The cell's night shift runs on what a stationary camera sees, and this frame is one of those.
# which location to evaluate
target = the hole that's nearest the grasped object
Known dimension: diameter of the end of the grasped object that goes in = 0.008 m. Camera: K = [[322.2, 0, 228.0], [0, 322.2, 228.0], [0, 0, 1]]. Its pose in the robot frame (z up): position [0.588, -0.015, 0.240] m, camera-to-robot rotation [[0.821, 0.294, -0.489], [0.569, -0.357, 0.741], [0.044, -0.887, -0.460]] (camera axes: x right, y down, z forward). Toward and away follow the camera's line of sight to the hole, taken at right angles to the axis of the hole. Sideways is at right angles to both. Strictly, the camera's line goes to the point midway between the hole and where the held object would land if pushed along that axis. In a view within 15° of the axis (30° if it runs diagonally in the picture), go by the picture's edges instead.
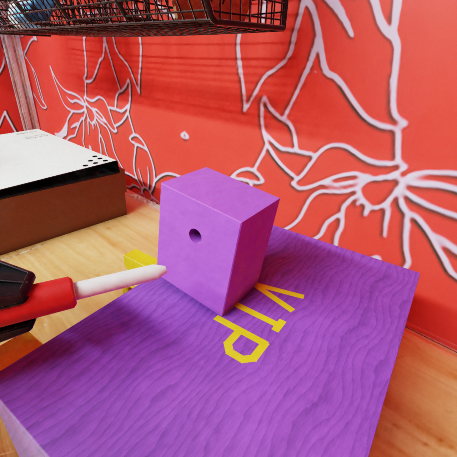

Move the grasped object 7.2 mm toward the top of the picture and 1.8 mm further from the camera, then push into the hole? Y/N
No. Swing the grasped object's rear end 18° toward the bottom of the picture and 17° nearer to the camera, pivoting on its leading end. Then make that move, and slide it straight in.

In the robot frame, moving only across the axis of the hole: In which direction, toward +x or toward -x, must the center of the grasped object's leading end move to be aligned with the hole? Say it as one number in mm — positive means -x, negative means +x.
6.2

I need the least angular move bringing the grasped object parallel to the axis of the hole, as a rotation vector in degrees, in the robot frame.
[2, 0, 25]

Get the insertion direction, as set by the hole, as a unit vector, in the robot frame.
[0.00, 1.00, 0.00]

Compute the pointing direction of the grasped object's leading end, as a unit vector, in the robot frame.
[0.42, 0.91, -0.04]

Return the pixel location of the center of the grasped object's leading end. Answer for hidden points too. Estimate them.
(165, 269)

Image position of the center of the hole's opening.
(195, 236)

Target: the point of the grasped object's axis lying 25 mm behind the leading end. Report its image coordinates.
(115, 281)

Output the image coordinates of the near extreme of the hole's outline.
(199, 233)

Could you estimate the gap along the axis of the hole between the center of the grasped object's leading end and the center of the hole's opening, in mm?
30.6

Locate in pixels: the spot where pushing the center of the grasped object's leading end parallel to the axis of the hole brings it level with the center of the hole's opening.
(203, 245)

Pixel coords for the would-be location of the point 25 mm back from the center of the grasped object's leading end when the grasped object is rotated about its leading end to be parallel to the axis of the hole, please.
(126, 294)
